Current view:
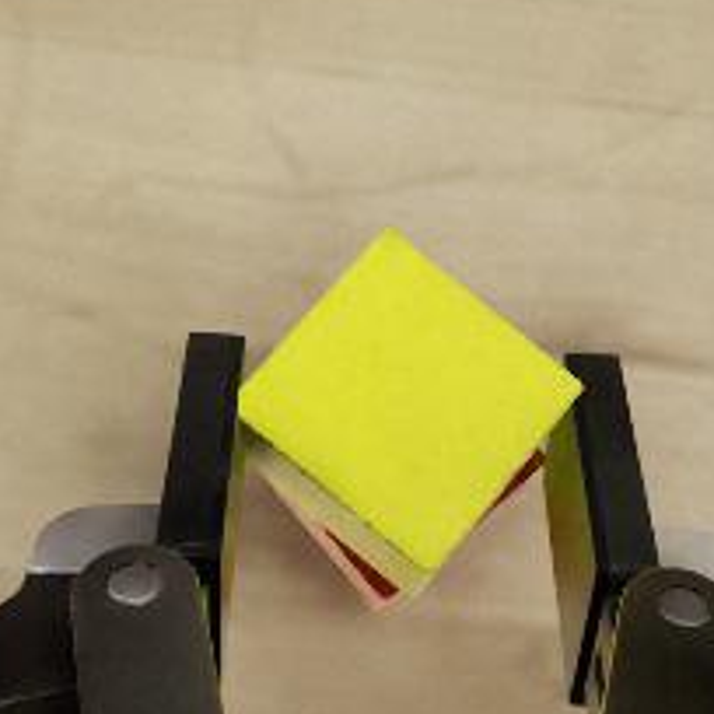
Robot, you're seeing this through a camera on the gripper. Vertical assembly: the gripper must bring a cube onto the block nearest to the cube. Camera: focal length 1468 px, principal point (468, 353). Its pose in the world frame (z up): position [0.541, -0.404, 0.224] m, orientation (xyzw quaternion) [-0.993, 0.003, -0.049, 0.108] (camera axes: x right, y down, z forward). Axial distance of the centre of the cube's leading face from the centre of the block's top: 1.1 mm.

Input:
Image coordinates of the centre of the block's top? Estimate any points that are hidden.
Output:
(396, 444)
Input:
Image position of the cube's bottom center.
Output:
(394, 444)
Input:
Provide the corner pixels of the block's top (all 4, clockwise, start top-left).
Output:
(238, 429), (407, 292), (551, 459), (384, 603)
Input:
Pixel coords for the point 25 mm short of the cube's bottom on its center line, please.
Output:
(405, 402)
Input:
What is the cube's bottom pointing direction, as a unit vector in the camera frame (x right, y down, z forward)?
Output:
[-0.10, 0.26, 0.96]
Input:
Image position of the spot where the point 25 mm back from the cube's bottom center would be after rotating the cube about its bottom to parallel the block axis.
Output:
(404, 411)
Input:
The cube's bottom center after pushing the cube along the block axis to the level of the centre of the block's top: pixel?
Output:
(393, 445)
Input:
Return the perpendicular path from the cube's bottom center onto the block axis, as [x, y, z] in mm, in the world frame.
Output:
[0.4, 0.2, 0.0]
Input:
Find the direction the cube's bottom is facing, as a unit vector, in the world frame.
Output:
[-0.01, -0.04, -1.00]
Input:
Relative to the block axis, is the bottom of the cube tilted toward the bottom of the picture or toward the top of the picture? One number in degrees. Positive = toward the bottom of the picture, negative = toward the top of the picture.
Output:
2.4
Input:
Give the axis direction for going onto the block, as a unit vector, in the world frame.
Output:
[0.00, 0.00, -1.00]
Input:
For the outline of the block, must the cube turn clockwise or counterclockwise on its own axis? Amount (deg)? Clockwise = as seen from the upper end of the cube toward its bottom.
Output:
clockwise, 9.8 degrees
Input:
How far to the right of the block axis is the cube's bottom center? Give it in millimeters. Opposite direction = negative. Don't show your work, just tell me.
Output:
0
